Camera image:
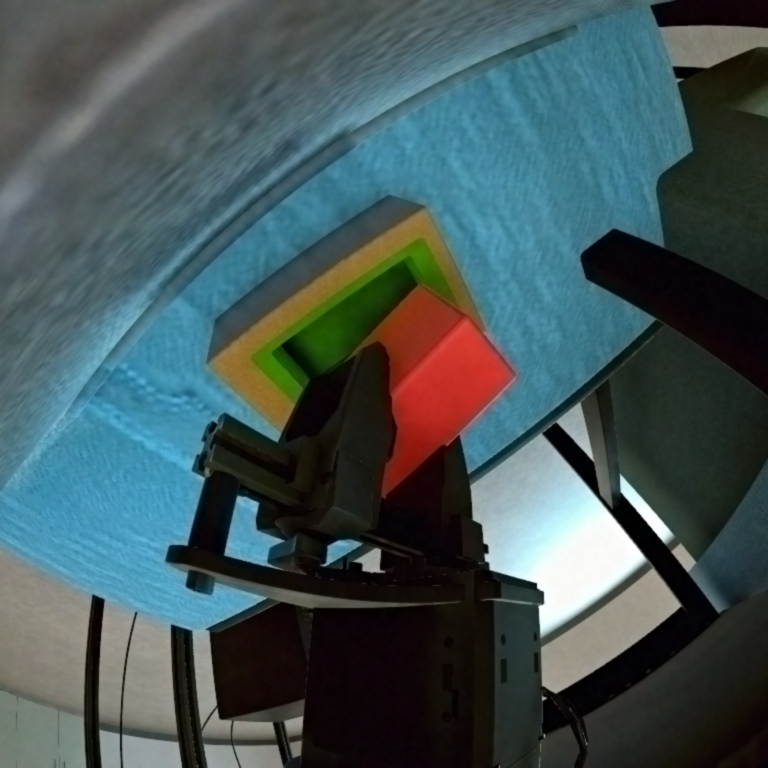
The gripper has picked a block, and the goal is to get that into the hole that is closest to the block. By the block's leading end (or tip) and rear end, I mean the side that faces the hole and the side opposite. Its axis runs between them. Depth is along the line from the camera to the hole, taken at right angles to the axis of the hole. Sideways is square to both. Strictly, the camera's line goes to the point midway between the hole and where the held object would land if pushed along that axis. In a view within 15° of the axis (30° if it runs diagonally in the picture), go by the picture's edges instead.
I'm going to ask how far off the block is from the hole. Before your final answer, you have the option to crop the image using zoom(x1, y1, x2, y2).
zoom(190, 180, 520, 510)
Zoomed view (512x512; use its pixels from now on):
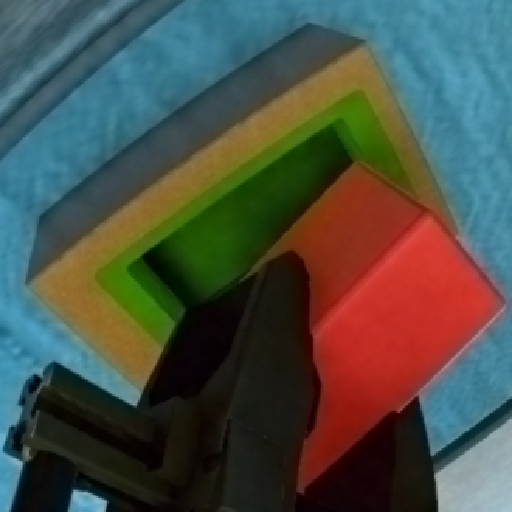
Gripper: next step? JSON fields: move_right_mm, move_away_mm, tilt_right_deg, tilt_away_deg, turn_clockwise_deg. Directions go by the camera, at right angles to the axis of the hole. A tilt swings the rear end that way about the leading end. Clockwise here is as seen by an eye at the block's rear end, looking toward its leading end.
{"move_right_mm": 0.1, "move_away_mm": -7.2, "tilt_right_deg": -2, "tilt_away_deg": 2, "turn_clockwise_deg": 12}
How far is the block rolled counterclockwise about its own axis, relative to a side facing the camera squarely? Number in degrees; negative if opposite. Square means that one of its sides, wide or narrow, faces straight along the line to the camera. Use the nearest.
14
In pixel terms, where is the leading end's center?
(301, 301)
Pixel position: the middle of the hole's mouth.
(265, 238)
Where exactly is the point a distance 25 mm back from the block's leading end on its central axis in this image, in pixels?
(344, 366)
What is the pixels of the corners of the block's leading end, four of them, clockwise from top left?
(357, 156), (434, 242), (255, 421), (160, 364)
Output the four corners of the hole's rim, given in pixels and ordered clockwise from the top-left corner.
(124, 268), (342, 115), (395, 213), (199, 347)
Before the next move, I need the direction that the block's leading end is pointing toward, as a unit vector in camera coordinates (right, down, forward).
[-0.32, -0.50, 0.81]
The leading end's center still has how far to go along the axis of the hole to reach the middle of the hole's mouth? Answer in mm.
19 mm
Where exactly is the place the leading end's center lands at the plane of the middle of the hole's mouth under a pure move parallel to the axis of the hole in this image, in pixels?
(277, 260)
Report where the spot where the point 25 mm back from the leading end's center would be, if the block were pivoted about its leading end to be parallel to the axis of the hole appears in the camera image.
(341, 371)
